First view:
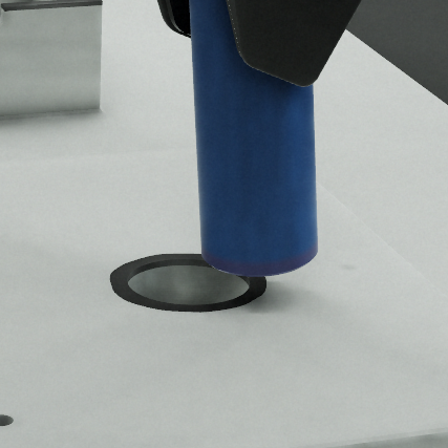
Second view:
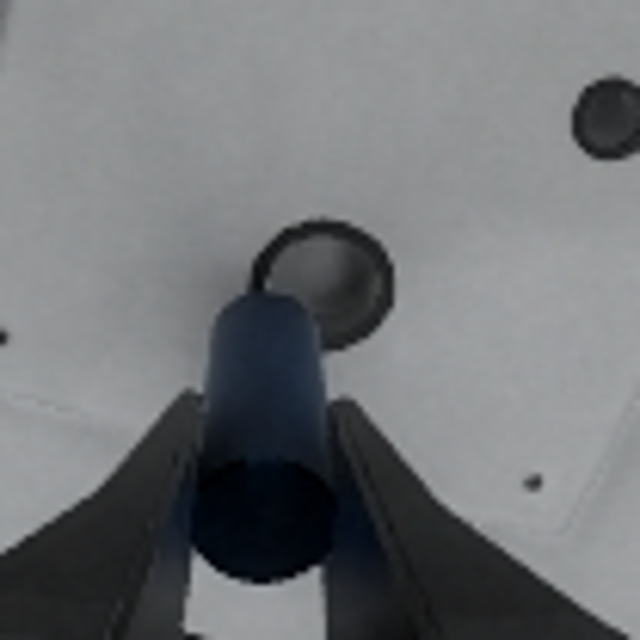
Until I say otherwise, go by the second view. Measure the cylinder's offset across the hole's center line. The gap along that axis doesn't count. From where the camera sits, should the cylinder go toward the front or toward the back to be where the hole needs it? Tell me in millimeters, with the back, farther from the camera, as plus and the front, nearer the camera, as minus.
-5.3 mm
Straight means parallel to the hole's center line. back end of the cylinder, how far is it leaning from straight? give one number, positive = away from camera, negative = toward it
-5.4°
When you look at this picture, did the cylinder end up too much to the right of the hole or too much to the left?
left
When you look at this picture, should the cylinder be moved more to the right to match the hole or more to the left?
right
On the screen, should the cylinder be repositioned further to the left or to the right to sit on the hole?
It should be repositioned further to the right.
